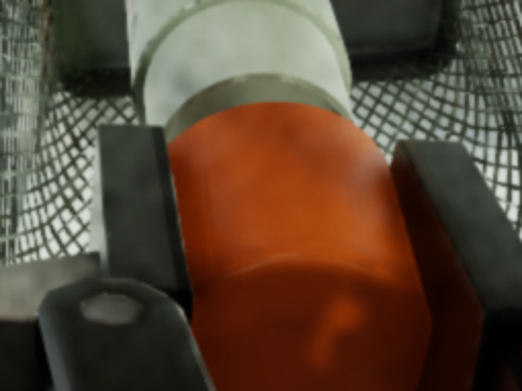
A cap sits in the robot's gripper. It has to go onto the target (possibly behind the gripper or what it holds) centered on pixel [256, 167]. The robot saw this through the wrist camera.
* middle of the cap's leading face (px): [265, 209]
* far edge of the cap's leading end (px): [284, 305]
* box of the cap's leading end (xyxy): [137, 100, 394, 307]
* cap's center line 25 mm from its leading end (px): [292, 364]
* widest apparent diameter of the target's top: 214 px
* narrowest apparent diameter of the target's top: 178 px
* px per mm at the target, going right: 8.9
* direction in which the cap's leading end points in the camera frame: [0.01, -0.62, 0.78]
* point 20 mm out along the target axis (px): [275, 264]
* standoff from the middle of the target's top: 1.2 cm
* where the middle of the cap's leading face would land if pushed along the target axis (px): [254, 155]
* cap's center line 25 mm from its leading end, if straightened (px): [292, 346]
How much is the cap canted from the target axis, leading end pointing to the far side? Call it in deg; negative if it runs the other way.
-4.9
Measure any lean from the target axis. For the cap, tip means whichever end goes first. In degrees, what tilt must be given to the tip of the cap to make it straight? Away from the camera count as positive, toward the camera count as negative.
+4.9°
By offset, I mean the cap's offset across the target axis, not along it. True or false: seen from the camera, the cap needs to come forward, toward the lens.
False
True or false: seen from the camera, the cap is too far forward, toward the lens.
True
